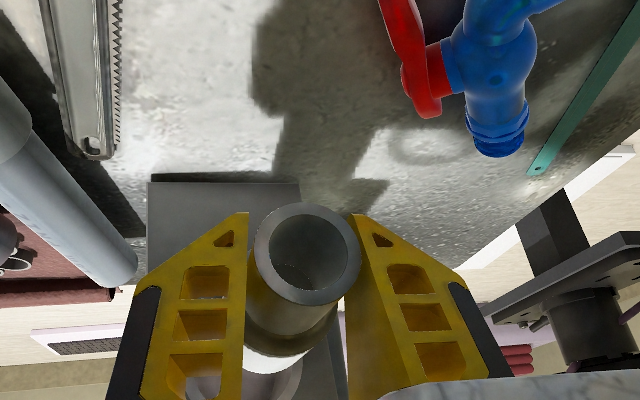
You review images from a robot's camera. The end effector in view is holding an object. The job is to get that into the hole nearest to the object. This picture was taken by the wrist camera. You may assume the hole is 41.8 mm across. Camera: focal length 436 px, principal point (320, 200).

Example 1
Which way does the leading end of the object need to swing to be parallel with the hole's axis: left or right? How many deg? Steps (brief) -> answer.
Leading end at (266, 323)
50 mm back along its center line: (286, 288)
If it were straight, that would be at (294, 285)
The difference has a component of 8.0 px left
At about 2.85 px/mm, that's 8.0 / 2.85 = 2.8 mm
Its rear end leans asin(2.8 / 50) = 3° that way, so its leading end points right
So: 3 deg left
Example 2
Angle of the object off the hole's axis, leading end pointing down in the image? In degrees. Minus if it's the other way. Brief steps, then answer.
Leading end at (266, 323)
50 mm back along its center line: (286, 288)
If it were straight, that would be at (294, 285)
The difference has a component of 4.3 px down in the image
At about 2.8 px/mm, that's 4.3 / 2.8 = 1.5 mm
Its rear end leans asin(1.5 / 50) = 2° that way, so its leading end points up in the image
So: -2
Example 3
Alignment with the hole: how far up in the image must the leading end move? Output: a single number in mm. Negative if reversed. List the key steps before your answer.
Leading end at (266, 323), hole at (244, 359)
Gap along the axis ≈ 2.1 mm
Pushed straight in, it lands at (265, 324)
Its miss has a component of 35.9 px up in the image
Scale that way ≈ 2.39 px/mm
Offset = 35.9 / 2.39 = 15.0 mm
So: -15.0
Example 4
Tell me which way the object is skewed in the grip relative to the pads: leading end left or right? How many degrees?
3 deg left
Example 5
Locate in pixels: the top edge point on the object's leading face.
(269, 278)
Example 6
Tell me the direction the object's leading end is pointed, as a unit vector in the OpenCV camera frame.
[-0.24, 0.48, 0.84]
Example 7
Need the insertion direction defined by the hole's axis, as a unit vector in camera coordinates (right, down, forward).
[-0.30, 0.49, 0.82]
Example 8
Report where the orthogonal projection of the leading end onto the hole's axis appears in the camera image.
(245, 358)
